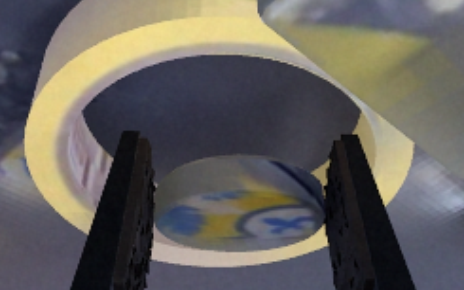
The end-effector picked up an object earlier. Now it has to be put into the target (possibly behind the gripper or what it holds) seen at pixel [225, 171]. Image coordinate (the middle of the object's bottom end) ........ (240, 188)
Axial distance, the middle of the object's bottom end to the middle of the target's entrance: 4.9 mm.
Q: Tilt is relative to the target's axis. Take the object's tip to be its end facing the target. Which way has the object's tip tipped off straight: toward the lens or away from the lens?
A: Toward the lens, by 14°.
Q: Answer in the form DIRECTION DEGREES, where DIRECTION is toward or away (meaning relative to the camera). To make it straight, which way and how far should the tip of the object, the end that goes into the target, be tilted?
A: away 14
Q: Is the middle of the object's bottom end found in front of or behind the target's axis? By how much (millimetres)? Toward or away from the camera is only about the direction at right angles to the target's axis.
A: 1.2 mm behind
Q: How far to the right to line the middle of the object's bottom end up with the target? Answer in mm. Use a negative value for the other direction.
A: -3.8
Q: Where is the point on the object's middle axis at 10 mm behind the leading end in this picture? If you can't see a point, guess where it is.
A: (240, 223)
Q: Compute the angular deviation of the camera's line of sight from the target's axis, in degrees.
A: 51
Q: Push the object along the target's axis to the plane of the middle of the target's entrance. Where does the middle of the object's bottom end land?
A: (239, 173)
